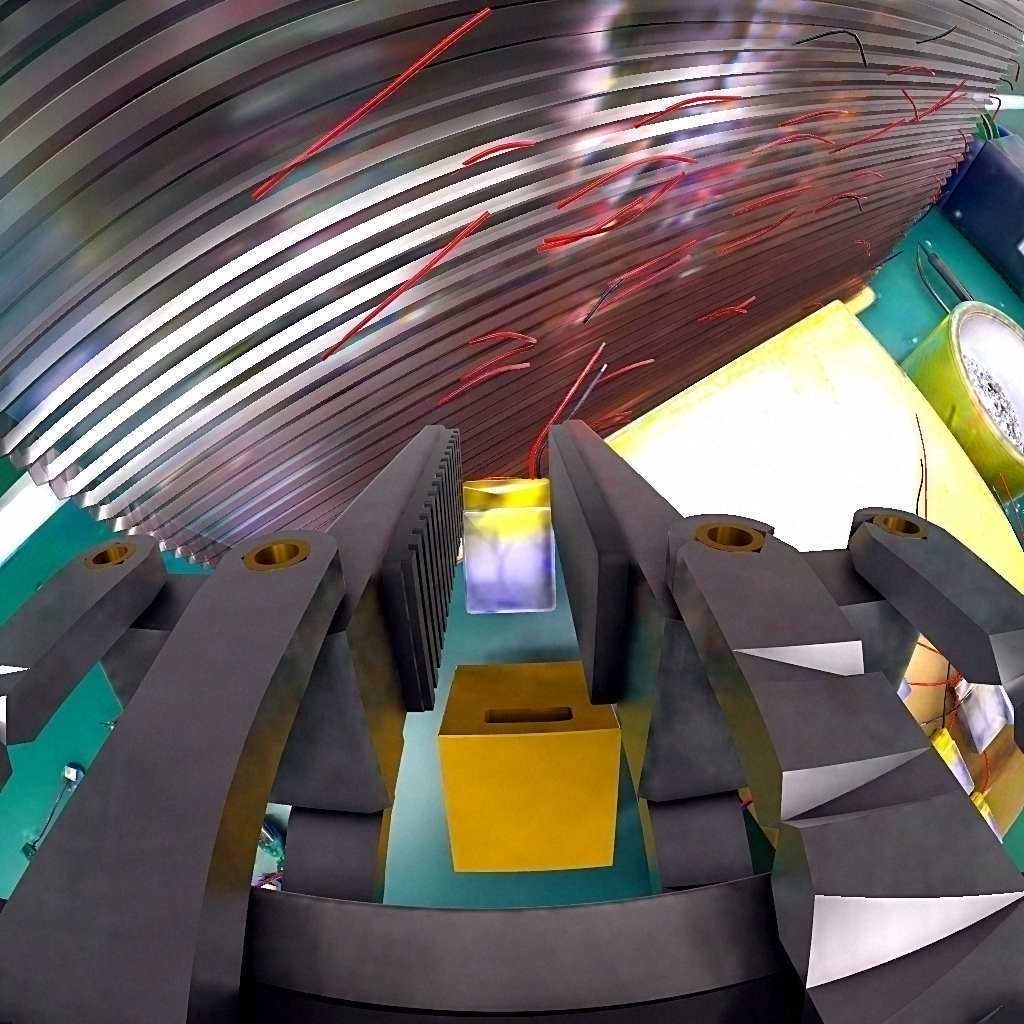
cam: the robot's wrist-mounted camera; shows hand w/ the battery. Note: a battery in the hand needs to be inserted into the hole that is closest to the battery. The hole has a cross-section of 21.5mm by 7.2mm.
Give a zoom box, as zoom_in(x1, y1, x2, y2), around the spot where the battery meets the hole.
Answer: zoom_in(210, 290, 760, 840)
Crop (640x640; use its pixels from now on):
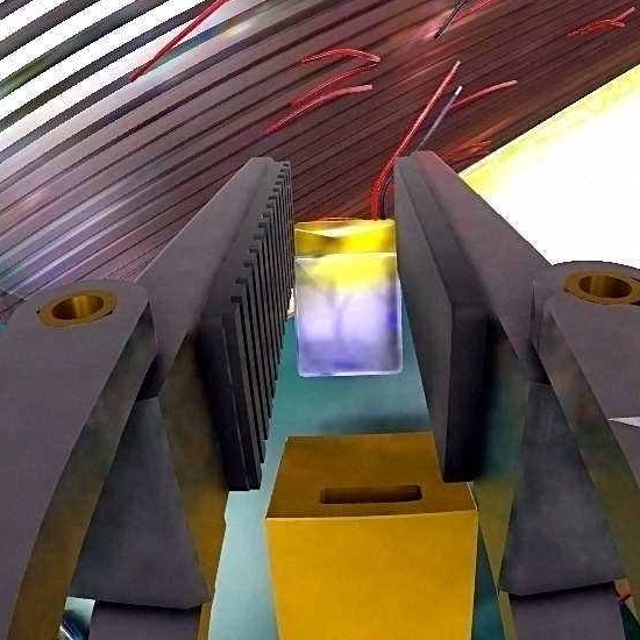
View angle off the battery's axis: 73°
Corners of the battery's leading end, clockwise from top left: (300, 369), (401, 366), (402, 374), (297, 377)
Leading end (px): (350, 372)
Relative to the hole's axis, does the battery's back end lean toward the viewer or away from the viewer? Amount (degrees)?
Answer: 0°
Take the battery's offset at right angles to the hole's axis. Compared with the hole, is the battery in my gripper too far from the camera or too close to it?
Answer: It's too close to the camera.
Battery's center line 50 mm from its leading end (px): (339, 108)
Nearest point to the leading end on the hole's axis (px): (366, 369)
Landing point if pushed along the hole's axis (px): (355, 499)
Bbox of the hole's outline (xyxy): [318, 484, 423, 504]
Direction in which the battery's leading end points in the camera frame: [0.04, 0.99, 0.11]
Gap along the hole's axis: 28.1 mm
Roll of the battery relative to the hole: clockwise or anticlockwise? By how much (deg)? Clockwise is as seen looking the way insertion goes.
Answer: Clockwise, 1°
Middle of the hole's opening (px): (370, 494)
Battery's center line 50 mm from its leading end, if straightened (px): (339, 108)
